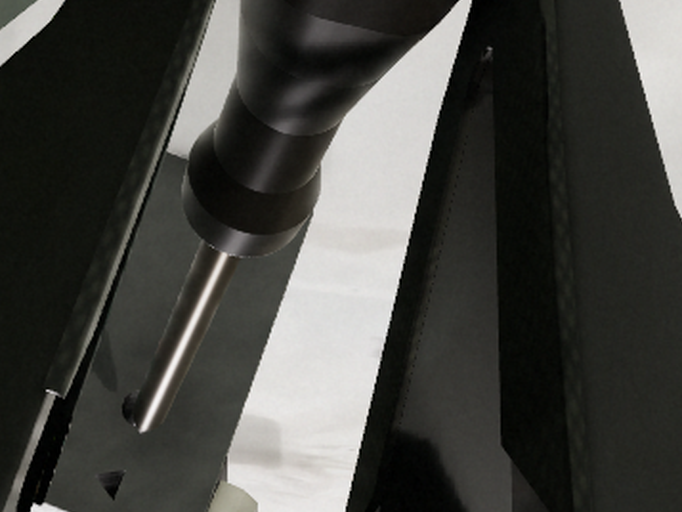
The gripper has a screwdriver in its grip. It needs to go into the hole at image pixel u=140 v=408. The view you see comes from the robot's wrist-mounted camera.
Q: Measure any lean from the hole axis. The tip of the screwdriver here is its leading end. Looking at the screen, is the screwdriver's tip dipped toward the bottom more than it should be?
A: Yes

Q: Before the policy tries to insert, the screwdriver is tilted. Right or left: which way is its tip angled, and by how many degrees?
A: Left, 2 degrees

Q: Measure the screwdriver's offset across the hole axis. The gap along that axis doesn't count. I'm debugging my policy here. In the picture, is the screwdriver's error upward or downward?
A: Downward

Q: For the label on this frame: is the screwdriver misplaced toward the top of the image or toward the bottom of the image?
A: Bottom
